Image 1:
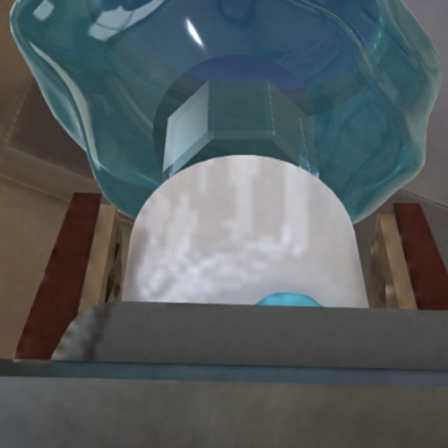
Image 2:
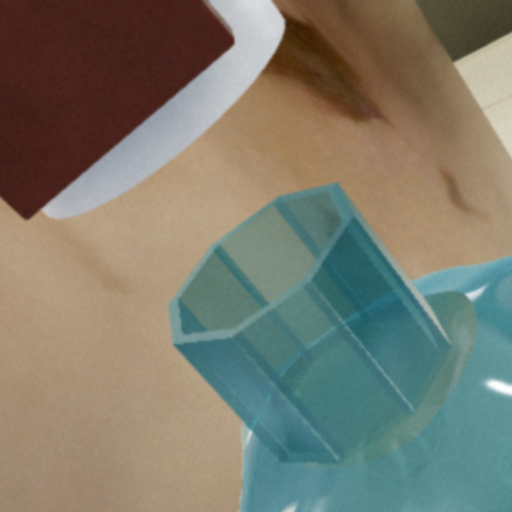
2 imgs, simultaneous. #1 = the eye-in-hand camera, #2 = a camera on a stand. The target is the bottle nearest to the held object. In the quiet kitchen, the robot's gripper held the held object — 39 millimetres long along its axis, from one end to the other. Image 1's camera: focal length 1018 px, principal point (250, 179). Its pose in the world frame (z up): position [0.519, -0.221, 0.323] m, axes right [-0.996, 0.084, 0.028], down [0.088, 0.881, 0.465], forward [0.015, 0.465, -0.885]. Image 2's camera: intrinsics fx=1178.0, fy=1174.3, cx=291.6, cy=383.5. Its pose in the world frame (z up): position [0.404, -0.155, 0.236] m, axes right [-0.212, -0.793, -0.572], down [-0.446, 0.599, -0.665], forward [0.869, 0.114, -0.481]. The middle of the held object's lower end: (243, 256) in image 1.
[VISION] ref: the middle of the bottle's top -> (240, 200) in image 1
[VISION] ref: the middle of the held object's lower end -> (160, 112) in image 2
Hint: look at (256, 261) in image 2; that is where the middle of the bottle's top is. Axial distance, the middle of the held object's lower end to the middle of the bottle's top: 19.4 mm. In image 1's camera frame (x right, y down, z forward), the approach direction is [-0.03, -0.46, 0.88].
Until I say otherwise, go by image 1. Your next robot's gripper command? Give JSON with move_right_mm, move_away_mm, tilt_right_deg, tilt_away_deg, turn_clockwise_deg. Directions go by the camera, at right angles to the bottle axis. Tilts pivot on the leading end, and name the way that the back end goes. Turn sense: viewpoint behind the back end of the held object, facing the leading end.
{"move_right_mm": 0.0, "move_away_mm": 2.1, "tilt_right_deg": 0, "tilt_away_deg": 0, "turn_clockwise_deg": 0}
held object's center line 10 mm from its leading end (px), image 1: (244, 298)
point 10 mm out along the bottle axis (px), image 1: (242, 234)
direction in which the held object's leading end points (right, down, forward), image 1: [-0.02, -0.47, 0.88]
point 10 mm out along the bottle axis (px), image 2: (200, 194)
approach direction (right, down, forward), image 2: [0.57, 0.66, 0.48]
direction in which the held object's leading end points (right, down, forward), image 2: [0.58, 0.66, 0.47]
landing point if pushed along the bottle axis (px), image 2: (271, 250)
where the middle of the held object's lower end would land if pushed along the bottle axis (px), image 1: (240, 188)
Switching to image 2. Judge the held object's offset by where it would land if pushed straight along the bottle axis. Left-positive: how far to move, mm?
2.1 mm
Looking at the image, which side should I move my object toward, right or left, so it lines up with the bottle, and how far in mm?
Left, 2.1 mm
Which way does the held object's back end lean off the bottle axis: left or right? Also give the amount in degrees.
left, 0.4 degrees
